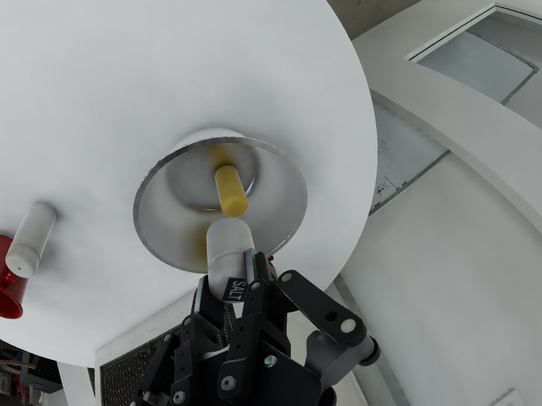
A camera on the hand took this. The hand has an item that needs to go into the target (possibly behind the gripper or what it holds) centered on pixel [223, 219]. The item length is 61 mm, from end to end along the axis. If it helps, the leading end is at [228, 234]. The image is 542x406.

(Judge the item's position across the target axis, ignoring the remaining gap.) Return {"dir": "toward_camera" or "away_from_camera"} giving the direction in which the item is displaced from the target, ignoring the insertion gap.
{"dir": "away_from_camera"}
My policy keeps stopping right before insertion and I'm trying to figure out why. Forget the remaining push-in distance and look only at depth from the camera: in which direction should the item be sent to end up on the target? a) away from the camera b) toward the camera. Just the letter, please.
b
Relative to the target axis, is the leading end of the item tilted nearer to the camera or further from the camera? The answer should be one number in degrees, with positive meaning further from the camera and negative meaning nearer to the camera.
7
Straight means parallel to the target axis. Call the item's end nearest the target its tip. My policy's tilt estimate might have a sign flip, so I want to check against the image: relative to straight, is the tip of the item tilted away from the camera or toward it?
The tip is tilted away from the camera.
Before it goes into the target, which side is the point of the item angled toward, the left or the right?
It's angled toward the right.
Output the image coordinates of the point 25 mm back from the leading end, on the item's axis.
[231, 254]
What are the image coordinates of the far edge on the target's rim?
[235, 268]
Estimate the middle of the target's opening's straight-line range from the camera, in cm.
22.9 cm
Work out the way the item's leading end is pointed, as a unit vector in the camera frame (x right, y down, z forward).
[-0.21, -0.53, 0.82]
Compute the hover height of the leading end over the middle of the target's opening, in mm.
11.6
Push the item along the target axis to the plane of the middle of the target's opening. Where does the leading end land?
[226, 224]
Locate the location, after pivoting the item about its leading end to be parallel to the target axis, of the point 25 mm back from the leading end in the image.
[234, 256]
